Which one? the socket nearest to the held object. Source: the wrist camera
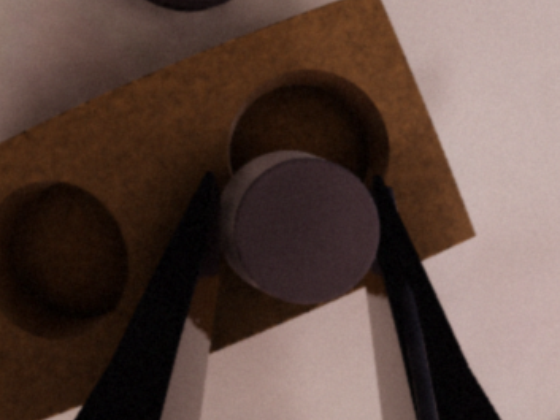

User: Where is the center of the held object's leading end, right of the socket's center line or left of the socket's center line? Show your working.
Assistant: Leading end at (288, 223), socket at (309, 150)
Gap along the axis ≈ 0.6 mm
Pushed straight in, it lands at (288, 222)
Its miss has a component of 21.4 px left
Scale that way ≈ 4.91 px/mm
Offset = 21.4 / 4.91 = 4.4 mm
Answer: left
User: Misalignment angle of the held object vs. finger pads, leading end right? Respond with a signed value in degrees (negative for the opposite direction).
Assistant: -6
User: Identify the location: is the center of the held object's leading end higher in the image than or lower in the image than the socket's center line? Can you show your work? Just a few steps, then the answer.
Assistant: Leading end at (288, 223), socket at (309, 150)
Gap along the axis ≈ 0.6 mm
Pushed straight in, it lands at (288, 222)
Its miss has a component of 72.7 px down in the image
Scale that way ≈ 4.93 px/mm
Offset = 72.7 / 4.93 = 14.7 mm
Answer: lower
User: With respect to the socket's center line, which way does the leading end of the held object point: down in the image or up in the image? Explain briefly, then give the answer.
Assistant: Leading end at (288, 223)
30 mm back along its center line: (304, 230)
If it were straight, that would be at (303, 237)
The difference has a component of 7.0 px up in the image
At about 6.52 px/mm, that's 7.0 / 6.52 = 1.1 mm
Its rear end leans asin(1.1 / 30) = 2° that way, so its leading end points down in the image
Answer: down
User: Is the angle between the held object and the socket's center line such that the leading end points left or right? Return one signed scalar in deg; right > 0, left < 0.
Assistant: 0
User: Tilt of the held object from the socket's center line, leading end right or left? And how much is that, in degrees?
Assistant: 0 degrees
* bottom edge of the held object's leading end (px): (289, 295)
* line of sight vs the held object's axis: 5 degrees
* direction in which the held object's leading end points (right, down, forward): [-0.16, 0.00, 0.99]
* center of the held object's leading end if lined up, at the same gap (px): (309, 150)
